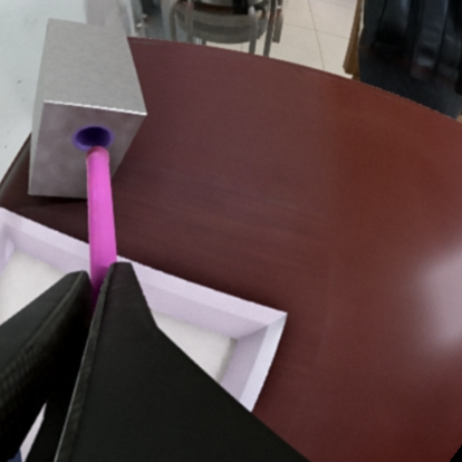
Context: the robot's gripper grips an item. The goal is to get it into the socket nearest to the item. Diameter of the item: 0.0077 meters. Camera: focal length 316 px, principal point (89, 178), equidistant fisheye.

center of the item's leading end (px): (96, 152)
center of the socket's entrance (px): (93, 139)
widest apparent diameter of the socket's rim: 36 px
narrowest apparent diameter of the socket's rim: 23 px
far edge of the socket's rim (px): (94, 150)
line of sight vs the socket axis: 51°
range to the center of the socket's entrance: 11.7 cm
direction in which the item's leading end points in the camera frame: [-0.03, -0.77, 0.64]
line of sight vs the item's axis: 45°
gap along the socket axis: 10.1 mm
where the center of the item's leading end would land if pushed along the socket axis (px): (94, 129)
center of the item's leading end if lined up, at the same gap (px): (95, 161)

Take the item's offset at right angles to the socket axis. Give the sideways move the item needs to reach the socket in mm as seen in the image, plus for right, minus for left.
-0.9 mm

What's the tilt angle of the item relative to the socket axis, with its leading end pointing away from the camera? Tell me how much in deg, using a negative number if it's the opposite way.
+8

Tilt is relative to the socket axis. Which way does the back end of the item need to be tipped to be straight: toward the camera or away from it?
The back end needs to be tipped away from the camera.

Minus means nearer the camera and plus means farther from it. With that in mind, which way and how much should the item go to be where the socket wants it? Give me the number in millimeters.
+5.1 mm

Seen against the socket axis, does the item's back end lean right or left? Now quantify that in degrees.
left, 1°
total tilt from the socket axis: 8°
